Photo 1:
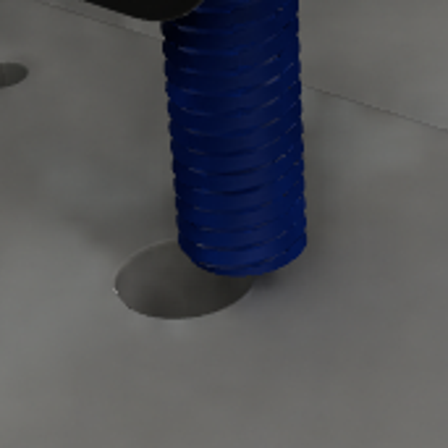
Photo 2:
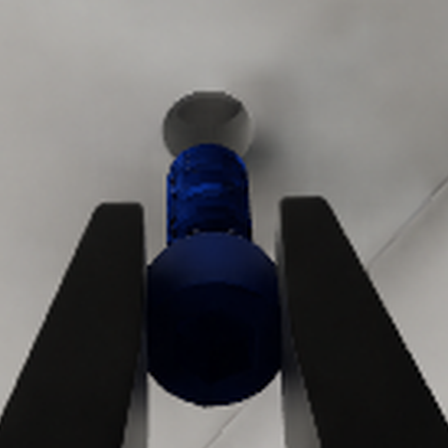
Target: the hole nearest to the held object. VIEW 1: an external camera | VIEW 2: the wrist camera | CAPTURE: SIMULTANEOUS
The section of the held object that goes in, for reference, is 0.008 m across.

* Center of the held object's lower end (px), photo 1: (242, 242)
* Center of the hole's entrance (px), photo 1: (184, 276)
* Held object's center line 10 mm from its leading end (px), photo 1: (233, 96)
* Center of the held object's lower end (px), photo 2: (207, 176)
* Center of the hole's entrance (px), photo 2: (207, 131)
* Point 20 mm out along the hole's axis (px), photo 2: (211, 237)
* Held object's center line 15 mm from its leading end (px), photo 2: (210, 259)
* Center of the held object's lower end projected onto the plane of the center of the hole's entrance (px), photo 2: (206, 165)
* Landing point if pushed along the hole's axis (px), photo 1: (244, 273)
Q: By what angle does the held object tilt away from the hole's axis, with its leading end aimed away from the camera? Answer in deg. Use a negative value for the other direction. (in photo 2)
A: -0.3
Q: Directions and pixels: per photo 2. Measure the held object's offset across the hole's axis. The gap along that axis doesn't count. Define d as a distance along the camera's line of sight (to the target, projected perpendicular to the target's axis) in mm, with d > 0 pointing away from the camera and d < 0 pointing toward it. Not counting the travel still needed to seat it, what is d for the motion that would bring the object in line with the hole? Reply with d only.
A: -3.9
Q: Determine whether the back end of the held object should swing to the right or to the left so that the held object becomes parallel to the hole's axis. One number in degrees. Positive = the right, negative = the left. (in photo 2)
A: -0.4
